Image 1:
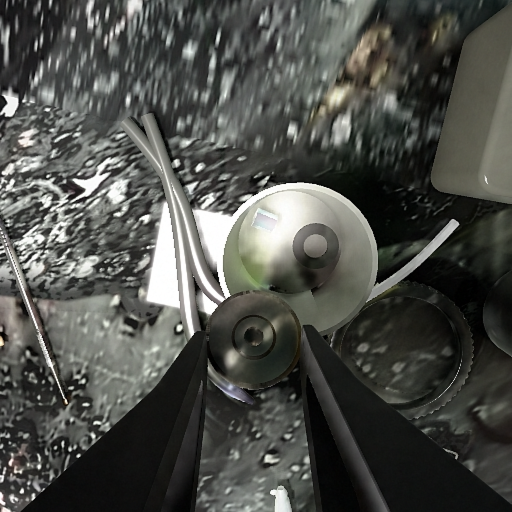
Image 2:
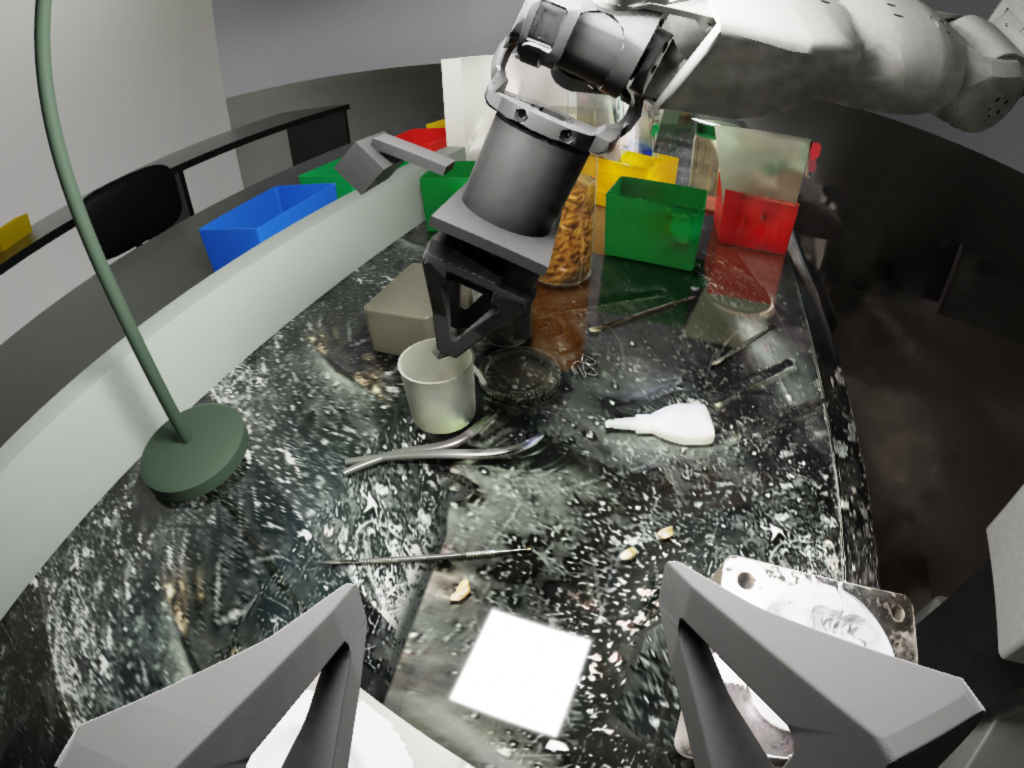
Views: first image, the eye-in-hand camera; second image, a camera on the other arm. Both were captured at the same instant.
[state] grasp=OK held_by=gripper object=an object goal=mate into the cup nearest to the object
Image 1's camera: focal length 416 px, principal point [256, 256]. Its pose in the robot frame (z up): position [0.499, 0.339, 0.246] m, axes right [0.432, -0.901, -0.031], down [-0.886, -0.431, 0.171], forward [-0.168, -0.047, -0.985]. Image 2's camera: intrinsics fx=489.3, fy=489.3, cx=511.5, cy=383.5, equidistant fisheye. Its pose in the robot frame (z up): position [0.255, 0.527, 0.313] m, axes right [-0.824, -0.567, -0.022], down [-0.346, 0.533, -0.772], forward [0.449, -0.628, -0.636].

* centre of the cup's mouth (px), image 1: [297, 264]
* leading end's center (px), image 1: [253, 339]
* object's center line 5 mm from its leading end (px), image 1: [253, 337]
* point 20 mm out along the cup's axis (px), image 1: [301, 275]
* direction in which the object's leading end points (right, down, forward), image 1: [-0.02, 0.34, 0.94]
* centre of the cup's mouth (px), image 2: [435, 359]
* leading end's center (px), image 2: [453, 346]
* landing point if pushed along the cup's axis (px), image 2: [456, 373]
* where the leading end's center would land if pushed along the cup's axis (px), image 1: [255, 315]
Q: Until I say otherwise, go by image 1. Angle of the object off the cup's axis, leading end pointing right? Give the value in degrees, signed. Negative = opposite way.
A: -3
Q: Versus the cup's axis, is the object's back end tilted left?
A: no
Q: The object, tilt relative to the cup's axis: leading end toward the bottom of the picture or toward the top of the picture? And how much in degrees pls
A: 30° down
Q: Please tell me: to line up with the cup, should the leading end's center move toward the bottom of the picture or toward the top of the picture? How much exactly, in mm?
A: 20.2 mm up
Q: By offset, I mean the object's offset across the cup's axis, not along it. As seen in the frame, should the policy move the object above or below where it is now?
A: Above
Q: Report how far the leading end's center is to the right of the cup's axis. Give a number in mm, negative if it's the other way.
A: -15.4
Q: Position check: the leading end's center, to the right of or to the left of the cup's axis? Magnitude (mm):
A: 15.4 mm left
